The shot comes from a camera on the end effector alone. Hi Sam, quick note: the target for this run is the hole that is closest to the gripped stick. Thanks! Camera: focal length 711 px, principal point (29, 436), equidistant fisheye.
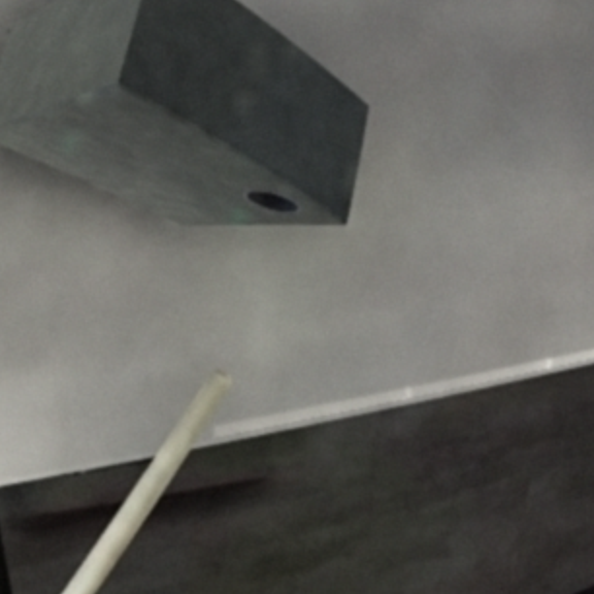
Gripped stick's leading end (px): (224, 373)
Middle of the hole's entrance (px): (272, 201)
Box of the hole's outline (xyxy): [246, 191, 298, 212]
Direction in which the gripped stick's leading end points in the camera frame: [0.49, -0.82, -0.29]

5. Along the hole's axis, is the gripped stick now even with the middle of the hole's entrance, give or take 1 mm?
No
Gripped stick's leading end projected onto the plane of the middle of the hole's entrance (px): (267, 203)

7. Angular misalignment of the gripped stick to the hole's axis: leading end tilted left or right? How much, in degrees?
Right, 17°

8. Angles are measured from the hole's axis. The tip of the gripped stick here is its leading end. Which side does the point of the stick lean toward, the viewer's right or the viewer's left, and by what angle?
The viewer's right, 17°

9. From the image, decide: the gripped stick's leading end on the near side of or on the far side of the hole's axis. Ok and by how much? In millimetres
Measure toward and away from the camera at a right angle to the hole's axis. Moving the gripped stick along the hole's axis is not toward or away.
Far side, 1.5 mm

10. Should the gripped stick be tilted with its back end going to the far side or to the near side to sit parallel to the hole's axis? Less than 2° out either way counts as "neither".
Near side

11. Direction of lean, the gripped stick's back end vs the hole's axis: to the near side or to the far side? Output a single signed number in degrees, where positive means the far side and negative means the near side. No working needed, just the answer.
8
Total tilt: 19°
